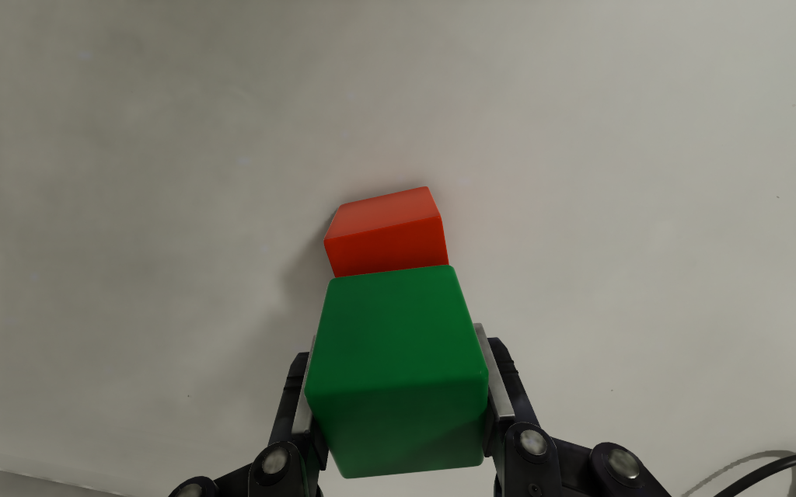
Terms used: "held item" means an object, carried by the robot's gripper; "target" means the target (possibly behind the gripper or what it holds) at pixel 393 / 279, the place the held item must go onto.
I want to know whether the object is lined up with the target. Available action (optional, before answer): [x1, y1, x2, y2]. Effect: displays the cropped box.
[220, 137, 580, 497]
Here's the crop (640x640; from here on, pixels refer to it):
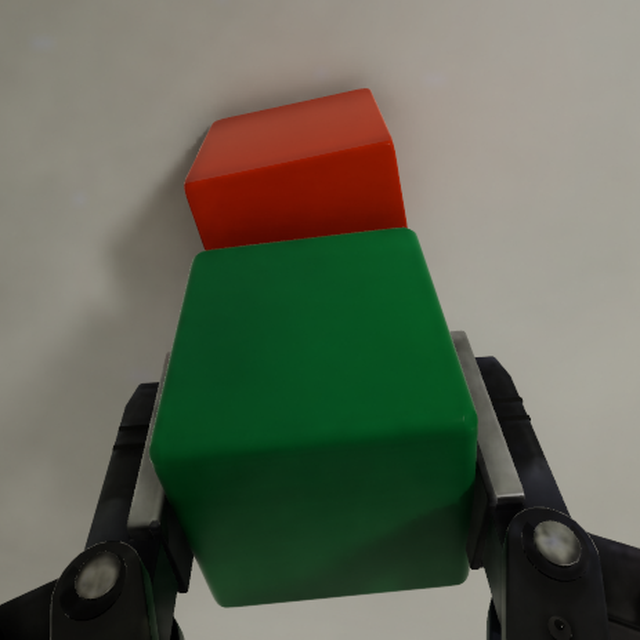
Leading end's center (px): (315, 318)
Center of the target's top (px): (309, 254)
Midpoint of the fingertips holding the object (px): (317, 359)
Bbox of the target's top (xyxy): [180, 139, 423, 349]
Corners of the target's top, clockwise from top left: (180, 184), (394, 139), (423, 315), (237, 349)
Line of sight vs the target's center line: 31°
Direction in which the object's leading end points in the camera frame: [-0.04, -0.53, 0.85]
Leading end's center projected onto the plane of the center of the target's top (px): (315, 302)
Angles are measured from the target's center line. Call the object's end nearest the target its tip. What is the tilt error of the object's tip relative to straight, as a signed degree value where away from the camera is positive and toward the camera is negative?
-7°
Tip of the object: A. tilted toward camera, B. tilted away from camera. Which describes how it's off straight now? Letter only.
A
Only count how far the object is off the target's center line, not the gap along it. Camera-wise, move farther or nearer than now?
Nearer
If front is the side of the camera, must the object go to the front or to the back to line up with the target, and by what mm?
To the front, 14 mm.
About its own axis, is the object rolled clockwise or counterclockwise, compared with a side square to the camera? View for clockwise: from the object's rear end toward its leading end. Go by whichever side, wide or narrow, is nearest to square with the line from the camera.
Counterclockwise
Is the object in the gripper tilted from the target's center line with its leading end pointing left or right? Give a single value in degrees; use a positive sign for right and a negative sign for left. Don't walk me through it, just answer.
-1
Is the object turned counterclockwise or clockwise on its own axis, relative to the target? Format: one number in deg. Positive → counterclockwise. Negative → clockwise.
-5
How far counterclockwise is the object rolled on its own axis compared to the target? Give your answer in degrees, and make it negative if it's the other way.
-5
